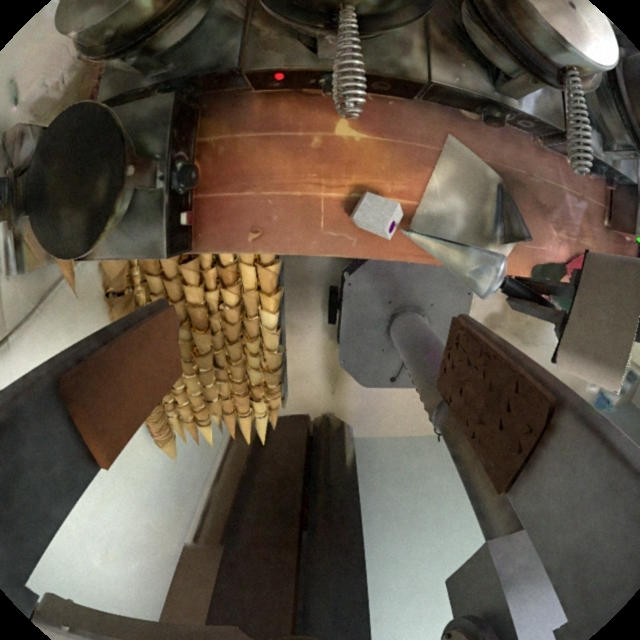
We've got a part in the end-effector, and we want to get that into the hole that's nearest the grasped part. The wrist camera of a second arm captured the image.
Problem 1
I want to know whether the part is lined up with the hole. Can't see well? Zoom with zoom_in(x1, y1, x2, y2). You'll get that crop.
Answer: zoom_in(370, 180, 470, 280)
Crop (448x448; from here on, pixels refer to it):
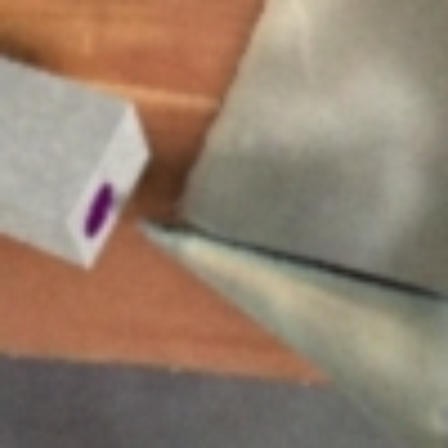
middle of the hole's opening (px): (99, 210)
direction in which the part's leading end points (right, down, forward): [-0.82, -0.48, 0.32]
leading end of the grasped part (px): (135, 222)
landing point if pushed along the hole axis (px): (97, 207)
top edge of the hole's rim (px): (108, 185)
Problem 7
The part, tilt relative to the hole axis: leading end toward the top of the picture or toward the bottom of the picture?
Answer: up
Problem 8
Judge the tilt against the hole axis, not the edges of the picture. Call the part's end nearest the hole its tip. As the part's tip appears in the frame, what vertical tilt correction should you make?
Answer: Tip tilted down
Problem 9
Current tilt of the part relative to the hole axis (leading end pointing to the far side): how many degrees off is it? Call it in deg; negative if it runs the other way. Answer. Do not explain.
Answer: -5
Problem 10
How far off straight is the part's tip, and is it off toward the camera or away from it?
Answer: 5°, toward the camera
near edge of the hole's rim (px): (90, 207)
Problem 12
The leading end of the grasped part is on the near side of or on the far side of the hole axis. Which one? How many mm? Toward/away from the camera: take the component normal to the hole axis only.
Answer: Hard to tell from this view: somewhere between 11.0 mm to the near side and 7.0 mm to the far side. A closer look or another angle would help.
